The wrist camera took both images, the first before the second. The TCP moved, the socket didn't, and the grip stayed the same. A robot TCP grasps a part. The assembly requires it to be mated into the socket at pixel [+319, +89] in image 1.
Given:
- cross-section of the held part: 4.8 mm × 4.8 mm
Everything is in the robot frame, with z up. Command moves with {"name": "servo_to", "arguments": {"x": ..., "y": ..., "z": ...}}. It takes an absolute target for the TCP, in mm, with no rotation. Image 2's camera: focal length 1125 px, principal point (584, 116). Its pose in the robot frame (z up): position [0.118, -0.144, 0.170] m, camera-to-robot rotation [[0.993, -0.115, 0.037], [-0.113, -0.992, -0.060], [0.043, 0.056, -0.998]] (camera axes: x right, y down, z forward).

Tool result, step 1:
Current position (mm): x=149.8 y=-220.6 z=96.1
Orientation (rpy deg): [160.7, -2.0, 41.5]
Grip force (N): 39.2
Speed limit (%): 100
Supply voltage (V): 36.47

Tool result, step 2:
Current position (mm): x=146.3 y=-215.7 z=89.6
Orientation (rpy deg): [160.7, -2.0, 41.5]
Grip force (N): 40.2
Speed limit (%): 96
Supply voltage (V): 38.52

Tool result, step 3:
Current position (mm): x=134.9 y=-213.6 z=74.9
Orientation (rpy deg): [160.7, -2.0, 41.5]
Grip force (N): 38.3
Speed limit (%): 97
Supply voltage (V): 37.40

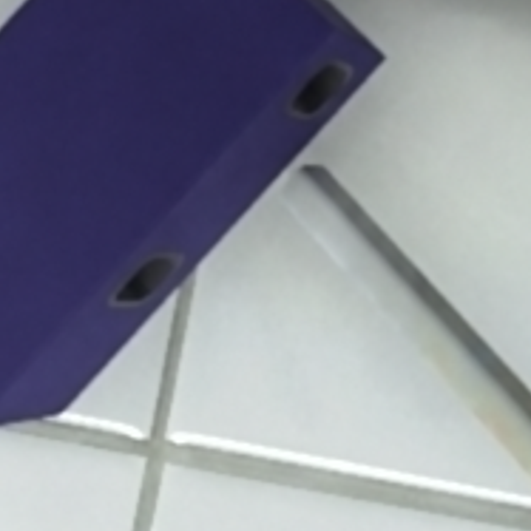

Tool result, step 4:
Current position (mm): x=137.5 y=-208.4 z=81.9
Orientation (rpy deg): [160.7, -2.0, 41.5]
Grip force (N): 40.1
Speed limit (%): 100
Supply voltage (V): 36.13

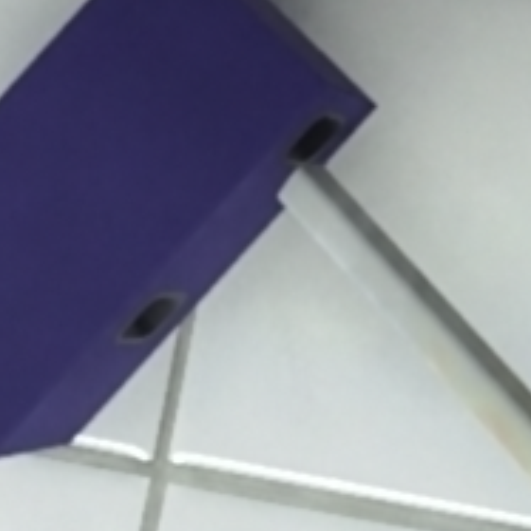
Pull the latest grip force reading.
40.1 N
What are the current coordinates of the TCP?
x=137.5 y=-208.4 z=81.9
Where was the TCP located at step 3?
x=134.9 y=-213.6 z=74.9
